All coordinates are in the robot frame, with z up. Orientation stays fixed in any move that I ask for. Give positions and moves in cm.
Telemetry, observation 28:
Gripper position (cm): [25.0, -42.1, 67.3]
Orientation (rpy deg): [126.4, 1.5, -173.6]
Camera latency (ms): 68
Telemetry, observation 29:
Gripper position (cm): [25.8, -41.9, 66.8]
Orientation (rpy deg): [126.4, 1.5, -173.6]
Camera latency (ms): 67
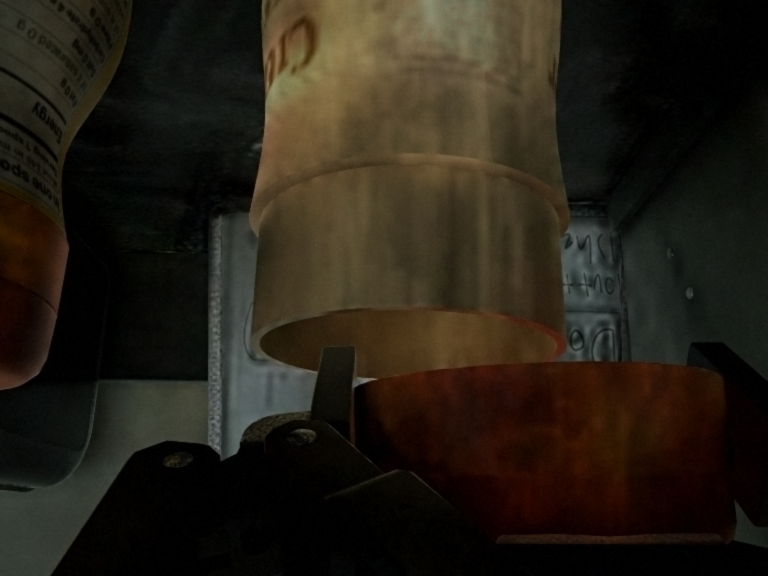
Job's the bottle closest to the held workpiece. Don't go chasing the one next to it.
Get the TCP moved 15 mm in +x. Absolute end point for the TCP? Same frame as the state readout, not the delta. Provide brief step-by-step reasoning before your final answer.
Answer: Now at [25.8, -41.9, 66.8]
Move by [1.5, 0.0, 0.0]
x: 25.8 + 1.5 = 27.3
y: -41.9 + 0.0 = -41.9
z: 66.8 + 0.0 = 66.8
Answer: [27.3, -41.9, 66.8]
